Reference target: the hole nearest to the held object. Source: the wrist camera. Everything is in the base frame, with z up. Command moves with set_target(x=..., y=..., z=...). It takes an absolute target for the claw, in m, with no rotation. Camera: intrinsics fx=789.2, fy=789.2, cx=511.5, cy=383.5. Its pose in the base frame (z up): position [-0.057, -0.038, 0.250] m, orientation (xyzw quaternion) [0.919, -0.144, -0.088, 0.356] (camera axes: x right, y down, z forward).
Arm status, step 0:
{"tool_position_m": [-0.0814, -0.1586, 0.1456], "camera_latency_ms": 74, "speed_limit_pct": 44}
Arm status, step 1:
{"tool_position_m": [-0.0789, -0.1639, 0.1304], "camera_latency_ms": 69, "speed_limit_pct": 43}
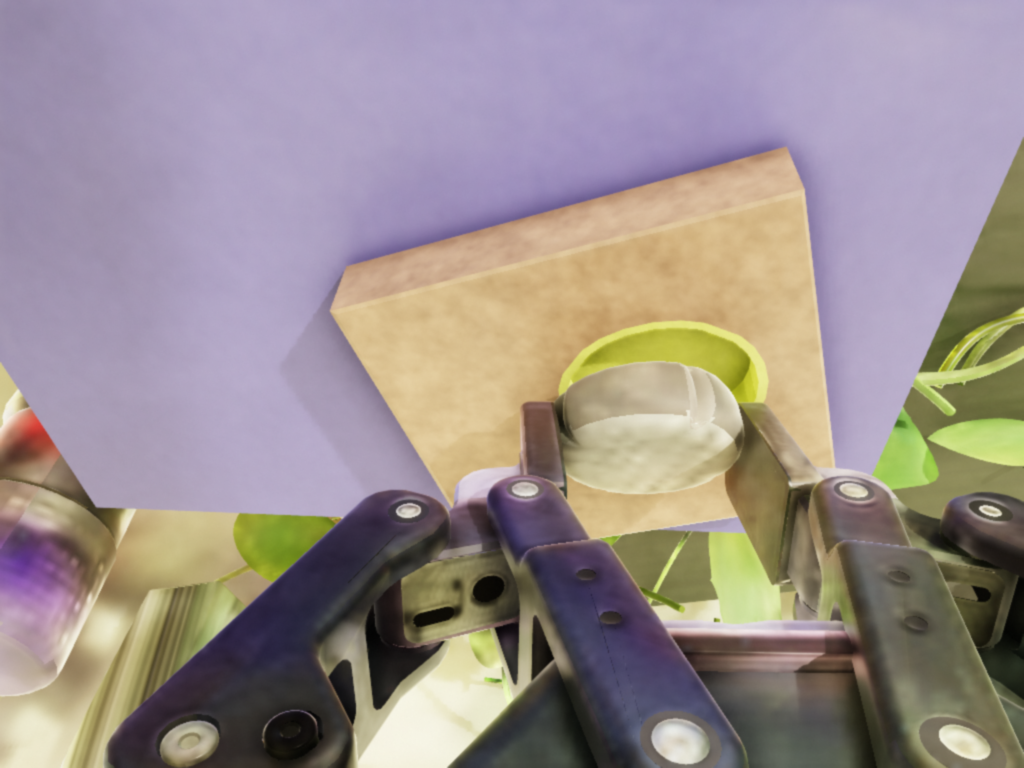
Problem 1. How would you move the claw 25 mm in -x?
set_target(x=-0.1039, y=-0.1639, z=0.1304)
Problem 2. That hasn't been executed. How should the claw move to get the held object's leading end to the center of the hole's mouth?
set_target(x=-0.0743, y=-0.1679, z=0.1252)
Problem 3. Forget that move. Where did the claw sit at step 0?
[-0.0814, -0.1586, 0.1456]
